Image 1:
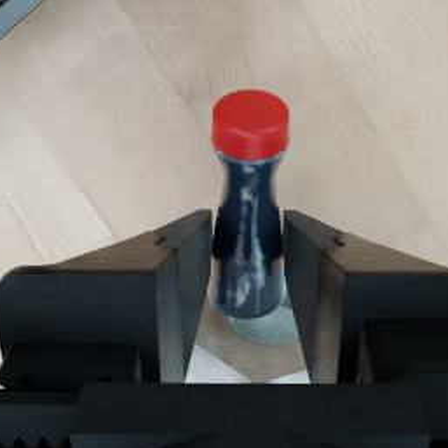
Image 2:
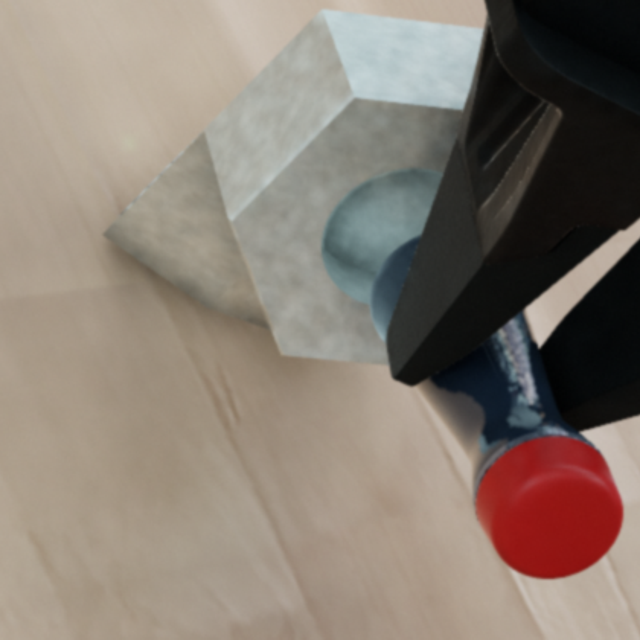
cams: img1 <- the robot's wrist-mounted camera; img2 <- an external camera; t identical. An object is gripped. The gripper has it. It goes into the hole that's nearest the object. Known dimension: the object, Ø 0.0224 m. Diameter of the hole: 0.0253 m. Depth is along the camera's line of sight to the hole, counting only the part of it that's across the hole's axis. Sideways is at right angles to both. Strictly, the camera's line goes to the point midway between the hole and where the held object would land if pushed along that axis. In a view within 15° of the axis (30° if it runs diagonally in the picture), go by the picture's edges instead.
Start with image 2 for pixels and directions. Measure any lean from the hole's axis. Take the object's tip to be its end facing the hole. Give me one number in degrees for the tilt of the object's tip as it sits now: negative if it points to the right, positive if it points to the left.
+3°
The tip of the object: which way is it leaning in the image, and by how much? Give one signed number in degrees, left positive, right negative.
3°
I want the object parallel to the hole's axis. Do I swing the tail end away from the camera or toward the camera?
away
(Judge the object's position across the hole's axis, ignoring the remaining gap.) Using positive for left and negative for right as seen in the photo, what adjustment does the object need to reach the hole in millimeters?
+2 mm
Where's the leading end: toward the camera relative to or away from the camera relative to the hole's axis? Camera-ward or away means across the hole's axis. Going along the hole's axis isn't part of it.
away
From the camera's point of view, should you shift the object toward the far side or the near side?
The near side
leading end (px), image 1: (246, 290)
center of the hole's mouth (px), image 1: (271, 311)
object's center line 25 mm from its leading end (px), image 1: (248, 227)
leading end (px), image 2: (440, 291)
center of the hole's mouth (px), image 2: (403, 239)
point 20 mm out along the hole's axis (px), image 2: (431, 313)
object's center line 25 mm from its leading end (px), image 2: (483, 377)
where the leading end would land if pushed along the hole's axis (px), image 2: (432, 270)
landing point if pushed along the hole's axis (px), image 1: (246, 304)
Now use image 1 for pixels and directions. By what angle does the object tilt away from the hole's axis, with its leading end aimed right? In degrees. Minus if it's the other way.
-1
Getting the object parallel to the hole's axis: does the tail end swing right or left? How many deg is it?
left, 1°
